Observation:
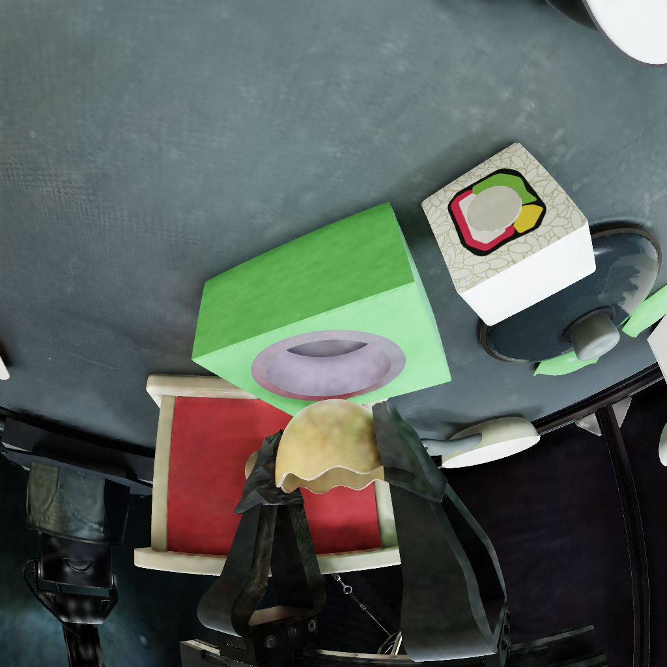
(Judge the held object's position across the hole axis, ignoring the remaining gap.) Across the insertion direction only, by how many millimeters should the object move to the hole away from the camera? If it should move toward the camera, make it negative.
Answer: -13.9 mm
